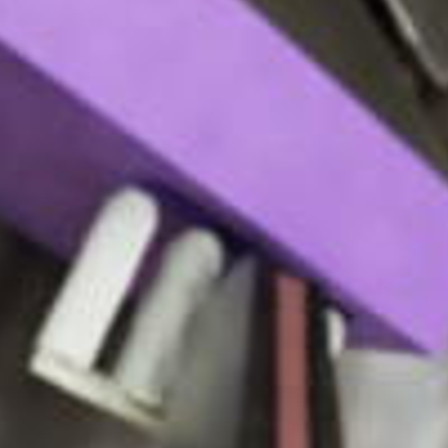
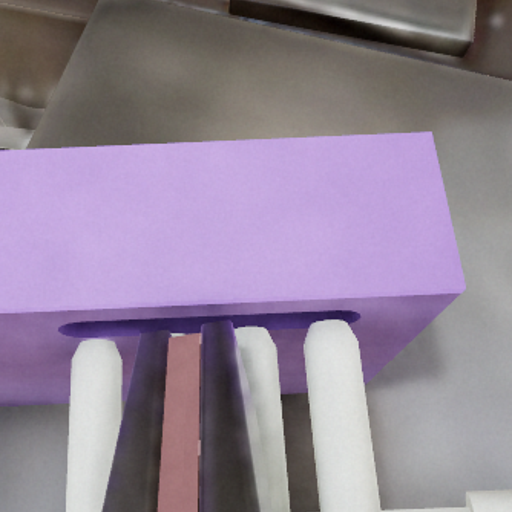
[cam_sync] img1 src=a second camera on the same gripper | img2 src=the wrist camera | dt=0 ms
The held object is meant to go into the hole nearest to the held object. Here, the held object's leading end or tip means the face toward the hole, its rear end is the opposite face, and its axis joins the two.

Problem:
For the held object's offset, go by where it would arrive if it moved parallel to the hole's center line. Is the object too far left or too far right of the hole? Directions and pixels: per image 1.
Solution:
left

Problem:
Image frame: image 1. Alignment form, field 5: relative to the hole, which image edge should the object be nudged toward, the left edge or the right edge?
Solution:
Right edge

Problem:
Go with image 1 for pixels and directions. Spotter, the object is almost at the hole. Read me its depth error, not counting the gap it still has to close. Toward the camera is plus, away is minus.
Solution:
-3.1 mm
